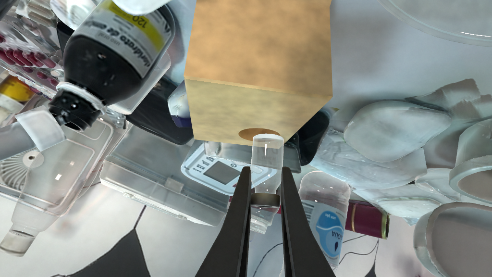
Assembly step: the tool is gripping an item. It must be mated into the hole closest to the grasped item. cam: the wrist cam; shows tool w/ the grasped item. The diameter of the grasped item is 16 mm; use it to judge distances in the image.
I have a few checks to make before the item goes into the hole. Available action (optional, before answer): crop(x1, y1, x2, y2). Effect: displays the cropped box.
crop(200, 100, 340, 240)
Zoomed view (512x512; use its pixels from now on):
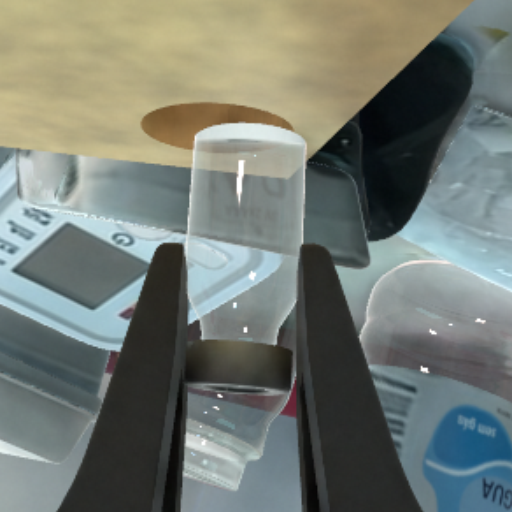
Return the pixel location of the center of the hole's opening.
(216, 129)
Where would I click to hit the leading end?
(249, 143)
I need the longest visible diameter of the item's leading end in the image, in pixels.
112 px
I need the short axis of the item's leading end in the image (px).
38 px
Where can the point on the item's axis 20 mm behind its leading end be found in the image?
(242, 281)
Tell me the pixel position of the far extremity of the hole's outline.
(216, 153)
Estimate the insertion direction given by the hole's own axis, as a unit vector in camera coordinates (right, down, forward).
[0.07, -0.95, 0.31]
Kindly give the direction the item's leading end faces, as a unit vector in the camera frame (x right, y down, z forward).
[0.08, -0.94, 0.34]
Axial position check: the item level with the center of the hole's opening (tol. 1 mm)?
Yes
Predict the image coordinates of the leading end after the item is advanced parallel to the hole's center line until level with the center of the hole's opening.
(250, 139)
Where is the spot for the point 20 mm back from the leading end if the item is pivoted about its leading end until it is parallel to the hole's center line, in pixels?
(243, 282)
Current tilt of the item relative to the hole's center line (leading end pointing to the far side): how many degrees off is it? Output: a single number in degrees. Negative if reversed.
1.6
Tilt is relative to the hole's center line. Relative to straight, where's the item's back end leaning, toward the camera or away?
It's leaning toward the camera.
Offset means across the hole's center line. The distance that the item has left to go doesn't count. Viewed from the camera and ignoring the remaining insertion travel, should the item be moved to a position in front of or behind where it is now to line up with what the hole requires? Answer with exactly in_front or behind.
in_front
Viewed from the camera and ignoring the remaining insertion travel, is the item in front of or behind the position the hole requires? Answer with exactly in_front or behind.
behind
